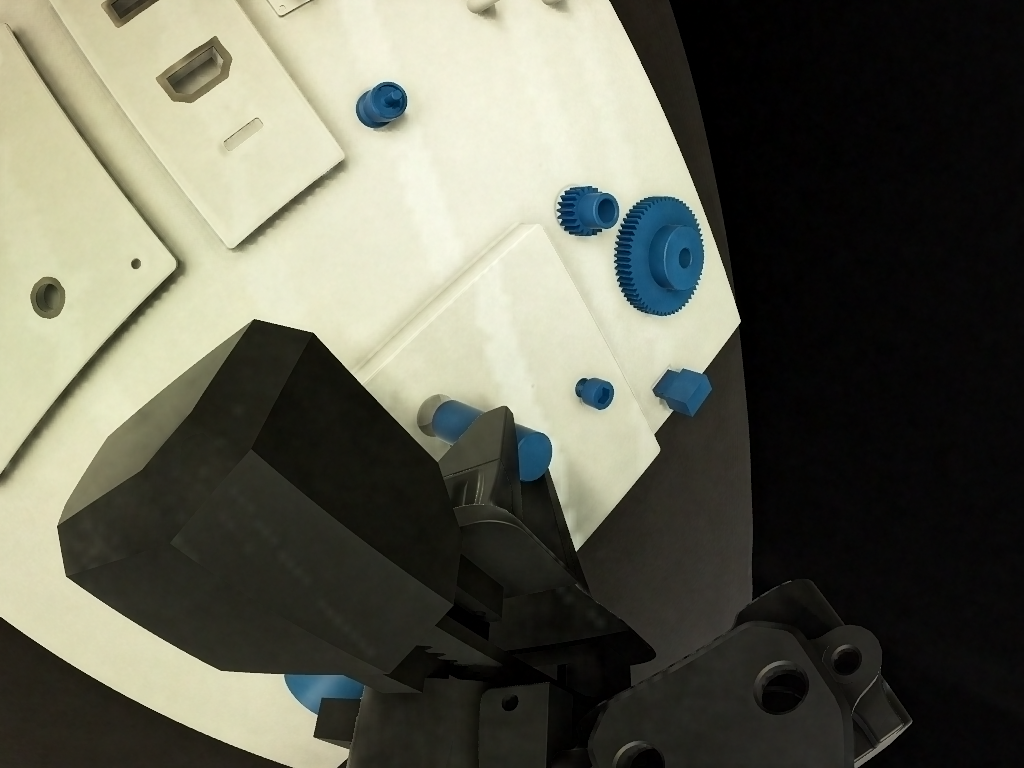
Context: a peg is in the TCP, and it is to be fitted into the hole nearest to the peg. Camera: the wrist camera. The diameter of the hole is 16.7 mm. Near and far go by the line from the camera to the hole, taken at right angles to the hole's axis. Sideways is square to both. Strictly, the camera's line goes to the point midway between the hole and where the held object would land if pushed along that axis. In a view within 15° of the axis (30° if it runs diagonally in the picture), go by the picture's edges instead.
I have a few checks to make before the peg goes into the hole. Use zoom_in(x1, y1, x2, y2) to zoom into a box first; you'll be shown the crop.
zoom_in(430, 350, 590, 510)
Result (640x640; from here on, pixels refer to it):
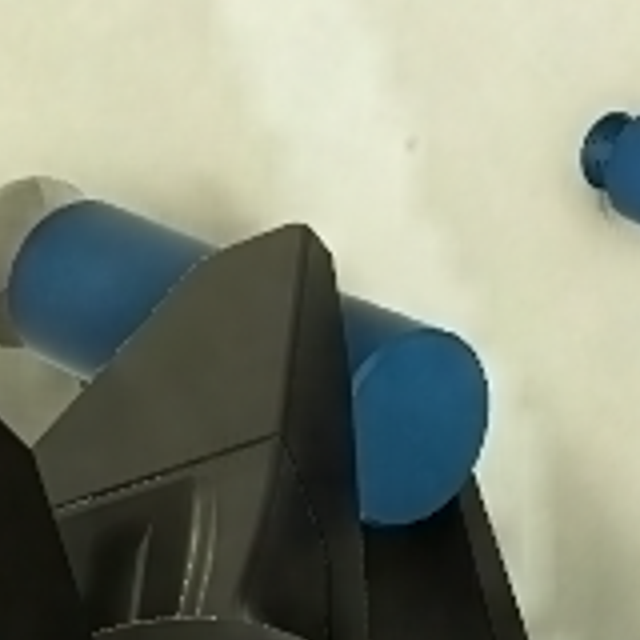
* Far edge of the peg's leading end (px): x=136, y=320
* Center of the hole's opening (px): x=30, y=263
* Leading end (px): x=79, y=282
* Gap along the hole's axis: 4 mm
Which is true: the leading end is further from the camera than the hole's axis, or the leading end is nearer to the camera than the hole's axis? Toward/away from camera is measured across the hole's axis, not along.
Further
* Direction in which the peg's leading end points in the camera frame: [-0.62, -0.18, 0.77]
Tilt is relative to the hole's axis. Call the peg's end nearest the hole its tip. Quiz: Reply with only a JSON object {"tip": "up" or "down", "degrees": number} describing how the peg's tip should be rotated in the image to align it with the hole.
{"tip": "up", "degrees": 5}
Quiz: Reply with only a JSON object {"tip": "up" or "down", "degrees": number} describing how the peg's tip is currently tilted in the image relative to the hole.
{"tip": "down", "degrees": 5}
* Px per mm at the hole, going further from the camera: 8.9
